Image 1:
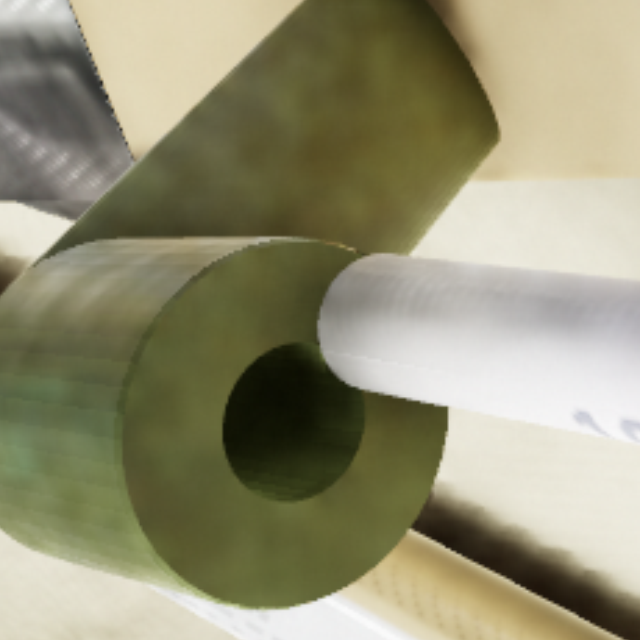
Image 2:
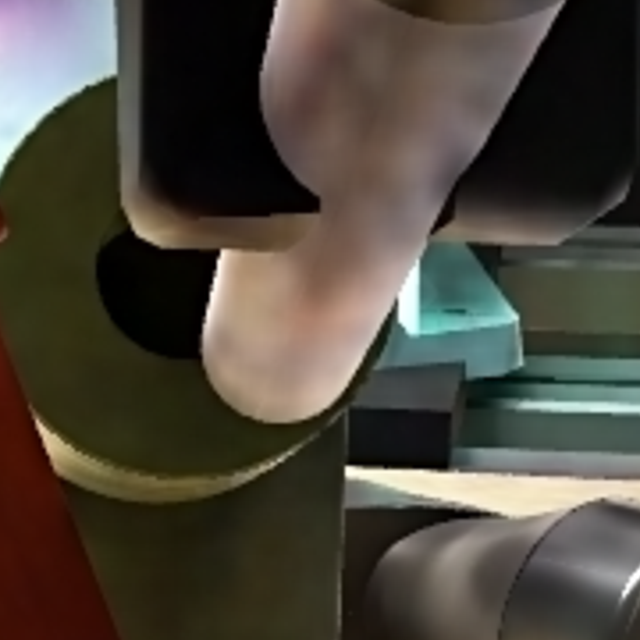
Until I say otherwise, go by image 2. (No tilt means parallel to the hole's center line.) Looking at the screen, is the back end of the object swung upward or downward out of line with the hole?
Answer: upward

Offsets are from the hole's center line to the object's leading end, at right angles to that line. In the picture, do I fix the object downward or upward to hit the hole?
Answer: Fix it upward in the picture.

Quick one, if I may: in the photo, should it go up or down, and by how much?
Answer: Up, 4.9 mm

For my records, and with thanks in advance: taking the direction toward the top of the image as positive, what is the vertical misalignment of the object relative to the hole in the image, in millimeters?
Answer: -4.9 mm

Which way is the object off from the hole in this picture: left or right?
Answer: right

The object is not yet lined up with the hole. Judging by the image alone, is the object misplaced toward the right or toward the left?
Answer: Toward the right

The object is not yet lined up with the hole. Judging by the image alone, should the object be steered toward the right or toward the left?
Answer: Toward the left

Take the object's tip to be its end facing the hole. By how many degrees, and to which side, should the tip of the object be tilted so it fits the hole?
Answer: 2° to the left
